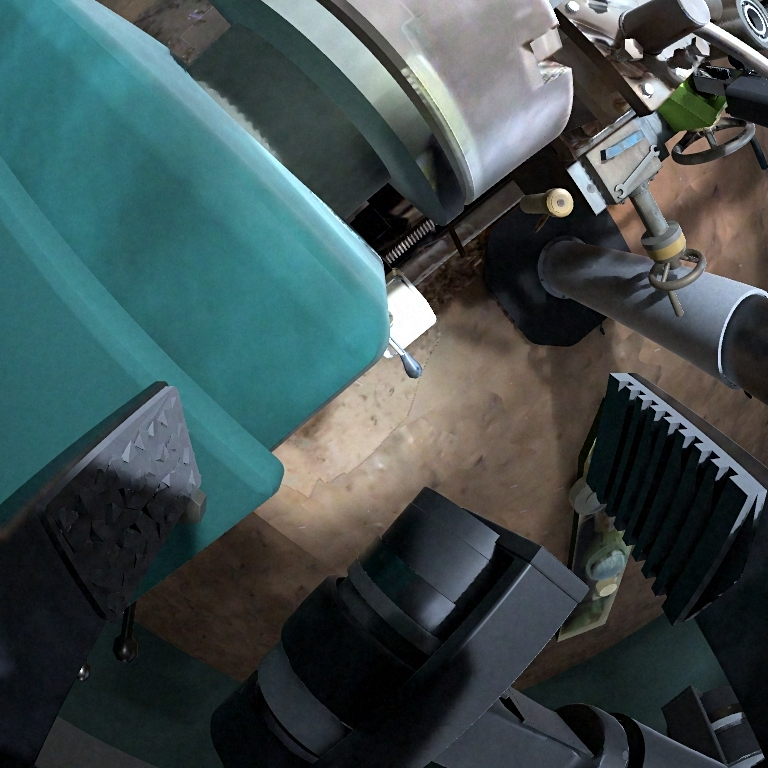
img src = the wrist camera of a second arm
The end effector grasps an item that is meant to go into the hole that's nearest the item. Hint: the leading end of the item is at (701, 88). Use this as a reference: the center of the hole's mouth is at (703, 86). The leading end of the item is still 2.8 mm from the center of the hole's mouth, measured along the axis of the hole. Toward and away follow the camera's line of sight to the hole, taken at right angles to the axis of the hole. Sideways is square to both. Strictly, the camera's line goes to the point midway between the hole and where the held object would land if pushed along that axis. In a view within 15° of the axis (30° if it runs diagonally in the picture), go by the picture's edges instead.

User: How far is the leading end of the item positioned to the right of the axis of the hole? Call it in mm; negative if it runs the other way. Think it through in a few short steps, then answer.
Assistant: Leading end at (701, 88), hole at (703, 86)
Gap along the axis ≈ 2.8 mm
Pushed straight in, it lands at (701, 89)
Its miss has a component of 0.4 px to the left
Scale that way ≈ 0.68 px/mm
Offset = 0.4 / 0.68 = 0.6 mm
Answer: -0.6
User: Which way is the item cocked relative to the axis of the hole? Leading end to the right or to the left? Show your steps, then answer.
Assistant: Leading end at (701, 88)
10 mm back along its center line: (704, 83)
If it were straight, that would be at (703, 83)
The difference has a component of 0.5 px to the right
At about 0.69 px/mm, that's 0.5 / 0.69 = 0.7 mm
Its rear end leans asin(0.7 / 10) = 4° that way, so its leading end points to the left
Answer: left
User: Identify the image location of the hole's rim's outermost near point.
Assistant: (699, 94)
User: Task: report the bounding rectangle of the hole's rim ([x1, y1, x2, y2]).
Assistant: [686, 74, 719, 98]
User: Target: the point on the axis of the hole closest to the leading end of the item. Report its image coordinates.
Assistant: (703, 85)
